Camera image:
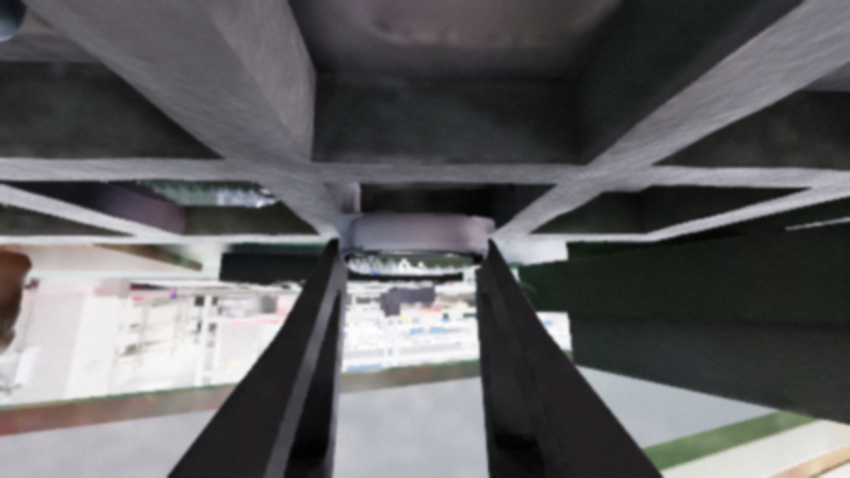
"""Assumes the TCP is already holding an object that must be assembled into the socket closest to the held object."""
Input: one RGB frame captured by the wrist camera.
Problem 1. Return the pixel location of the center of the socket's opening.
[432, 216]
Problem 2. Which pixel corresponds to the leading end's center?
[412, 225]
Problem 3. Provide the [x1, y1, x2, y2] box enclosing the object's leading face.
[349, 205, 482, 239]
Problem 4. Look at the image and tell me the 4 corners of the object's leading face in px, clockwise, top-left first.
[349, 205], [482, 210], [456, 239], [357, 237]
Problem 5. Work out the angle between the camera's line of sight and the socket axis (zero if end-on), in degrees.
74°
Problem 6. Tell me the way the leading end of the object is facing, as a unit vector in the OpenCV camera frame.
[-0.02, -0.96, 0.27]
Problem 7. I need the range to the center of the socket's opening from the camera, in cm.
10.1 cm
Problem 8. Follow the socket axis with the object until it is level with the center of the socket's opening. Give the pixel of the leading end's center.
[412, 216]
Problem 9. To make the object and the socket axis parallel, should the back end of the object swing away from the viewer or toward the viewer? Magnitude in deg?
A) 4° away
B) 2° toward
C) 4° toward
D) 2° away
A
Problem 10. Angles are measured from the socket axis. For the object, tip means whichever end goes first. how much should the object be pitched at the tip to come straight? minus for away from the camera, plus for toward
+4°
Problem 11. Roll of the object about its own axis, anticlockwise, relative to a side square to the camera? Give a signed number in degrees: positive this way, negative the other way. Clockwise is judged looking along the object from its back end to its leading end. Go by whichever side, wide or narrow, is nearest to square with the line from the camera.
-6
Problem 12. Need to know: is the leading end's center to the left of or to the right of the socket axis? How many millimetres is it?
left, 7.0 mm
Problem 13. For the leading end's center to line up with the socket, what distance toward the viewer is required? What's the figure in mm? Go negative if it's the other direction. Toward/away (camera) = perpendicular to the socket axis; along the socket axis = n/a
0.3
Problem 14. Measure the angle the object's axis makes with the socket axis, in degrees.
4°
